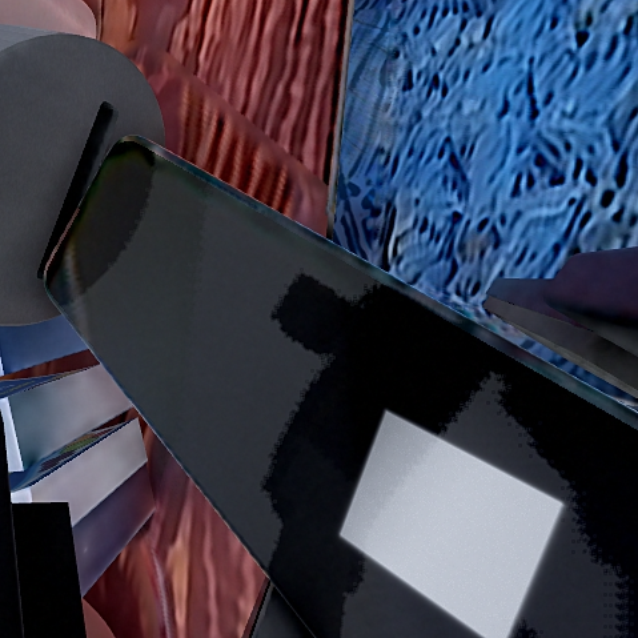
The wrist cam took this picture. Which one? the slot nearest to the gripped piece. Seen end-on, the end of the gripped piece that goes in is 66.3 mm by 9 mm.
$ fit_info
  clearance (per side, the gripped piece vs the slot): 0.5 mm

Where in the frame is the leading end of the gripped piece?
(84, 207)
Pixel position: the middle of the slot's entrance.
(79, 191)
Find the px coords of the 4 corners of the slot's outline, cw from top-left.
(102, 99), (120, 110), (56, 278), (34, 279)
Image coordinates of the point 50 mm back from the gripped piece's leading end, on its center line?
(186, 294)
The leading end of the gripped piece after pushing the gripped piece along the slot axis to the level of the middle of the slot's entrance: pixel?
(72, 202)
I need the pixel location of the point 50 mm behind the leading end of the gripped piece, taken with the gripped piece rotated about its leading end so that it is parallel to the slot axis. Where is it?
(203, 260)
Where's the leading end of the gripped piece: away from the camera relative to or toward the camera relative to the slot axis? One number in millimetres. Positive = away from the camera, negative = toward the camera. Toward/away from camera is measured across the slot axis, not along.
-0.6
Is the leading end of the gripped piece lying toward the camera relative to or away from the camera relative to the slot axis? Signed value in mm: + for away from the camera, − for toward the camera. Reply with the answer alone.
-0.6
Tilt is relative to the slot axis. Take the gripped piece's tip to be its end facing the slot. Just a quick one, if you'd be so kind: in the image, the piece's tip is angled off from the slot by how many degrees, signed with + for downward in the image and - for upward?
-13°
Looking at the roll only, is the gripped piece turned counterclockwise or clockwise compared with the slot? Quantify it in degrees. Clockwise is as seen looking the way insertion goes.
counterclockwise, 3°
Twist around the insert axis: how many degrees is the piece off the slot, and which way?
3°, counterclockwise
